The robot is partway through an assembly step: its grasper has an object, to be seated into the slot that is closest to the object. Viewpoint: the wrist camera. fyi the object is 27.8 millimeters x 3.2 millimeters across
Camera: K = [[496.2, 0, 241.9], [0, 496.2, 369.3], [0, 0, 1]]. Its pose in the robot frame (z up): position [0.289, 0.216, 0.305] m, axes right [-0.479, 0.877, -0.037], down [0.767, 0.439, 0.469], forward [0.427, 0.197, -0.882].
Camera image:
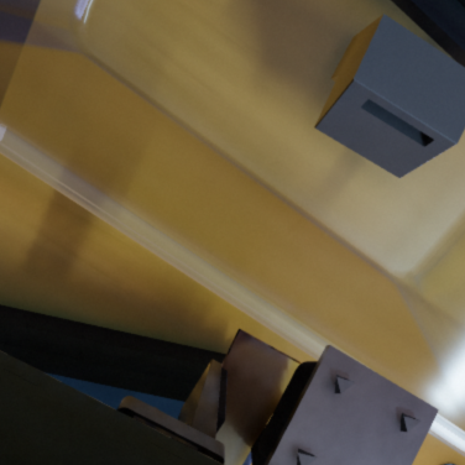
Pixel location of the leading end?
(271, 344)

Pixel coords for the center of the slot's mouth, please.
(397, 123)

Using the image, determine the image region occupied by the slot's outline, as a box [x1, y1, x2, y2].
[360, 98, 434, 146]

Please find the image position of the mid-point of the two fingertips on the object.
(239, 408)

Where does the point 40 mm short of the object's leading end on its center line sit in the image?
(224, 433)

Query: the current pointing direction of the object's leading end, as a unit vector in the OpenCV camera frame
[0.45, -0.87, -0.19]

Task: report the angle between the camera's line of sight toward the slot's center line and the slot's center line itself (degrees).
60°

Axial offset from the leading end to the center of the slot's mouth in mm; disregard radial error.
105.7 mm

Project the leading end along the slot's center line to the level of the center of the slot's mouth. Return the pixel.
(390, 91)

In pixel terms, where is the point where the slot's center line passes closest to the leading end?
(288, 355)

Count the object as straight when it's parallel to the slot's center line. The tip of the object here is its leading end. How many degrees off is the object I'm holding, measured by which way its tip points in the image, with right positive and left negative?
3°

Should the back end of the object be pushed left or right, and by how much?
Right, 3°

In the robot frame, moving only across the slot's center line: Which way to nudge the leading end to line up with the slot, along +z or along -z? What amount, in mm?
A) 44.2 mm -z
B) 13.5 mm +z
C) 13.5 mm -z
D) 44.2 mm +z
C

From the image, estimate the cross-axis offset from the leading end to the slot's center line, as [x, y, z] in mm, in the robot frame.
[6.2, 12.0, -13.5]

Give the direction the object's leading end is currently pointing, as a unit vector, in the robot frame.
[-0.97, -0.02, -0.25]

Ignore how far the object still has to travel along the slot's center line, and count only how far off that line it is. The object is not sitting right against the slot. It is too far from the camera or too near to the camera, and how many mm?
Too near to the camera, by 17.4 mm.

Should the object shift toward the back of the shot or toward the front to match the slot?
Toward the back

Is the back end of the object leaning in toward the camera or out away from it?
away
